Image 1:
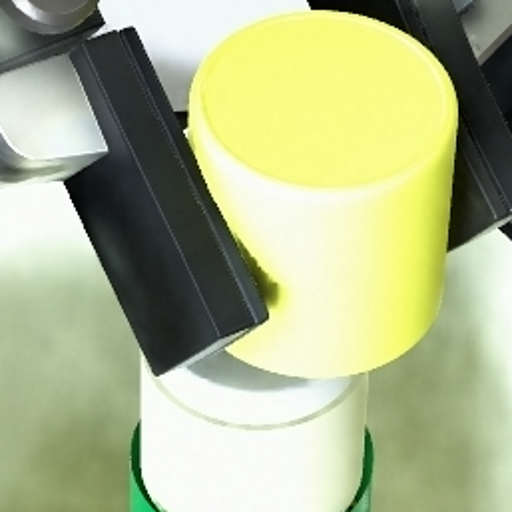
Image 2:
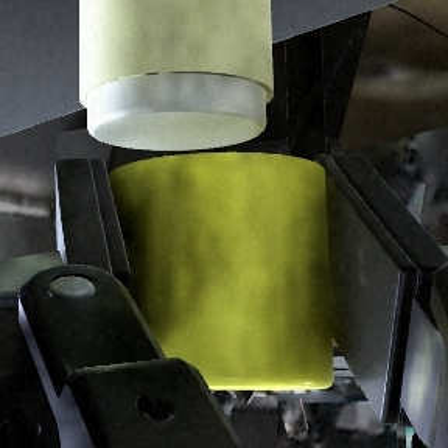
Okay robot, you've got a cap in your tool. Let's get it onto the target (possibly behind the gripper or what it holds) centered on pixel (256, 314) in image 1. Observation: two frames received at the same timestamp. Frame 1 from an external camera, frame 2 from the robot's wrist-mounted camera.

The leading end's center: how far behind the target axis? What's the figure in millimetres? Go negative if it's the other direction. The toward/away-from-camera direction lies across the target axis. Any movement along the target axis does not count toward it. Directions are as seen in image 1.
1

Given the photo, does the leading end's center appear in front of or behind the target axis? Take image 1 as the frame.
behind

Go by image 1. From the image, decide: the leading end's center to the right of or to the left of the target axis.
right

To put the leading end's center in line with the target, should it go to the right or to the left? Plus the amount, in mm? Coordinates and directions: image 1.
left, 7 mm

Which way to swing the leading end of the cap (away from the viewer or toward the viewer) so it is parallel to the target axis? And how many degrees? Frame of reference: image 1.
0°
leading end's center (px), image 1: (313, 281)
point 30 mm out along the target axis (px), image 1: (260, 134)
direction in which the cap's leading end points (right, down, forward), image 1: [-0.07, 0.68, 0.73]
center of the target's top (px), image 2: (175, 133)
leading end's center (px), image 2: (214, 174)
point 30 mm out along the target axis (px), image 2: (178, 349)
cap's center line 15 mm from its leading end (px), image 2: (217, 280)
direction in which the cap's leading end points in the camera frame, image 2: [0.01, -0.98, 0.20]
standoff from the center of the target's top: 5 mm
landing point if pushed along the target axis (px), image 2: (213, 138)
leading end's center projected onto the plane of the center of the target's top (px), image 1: (312, 311)

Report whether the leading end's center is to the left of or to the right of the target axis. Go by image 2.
right
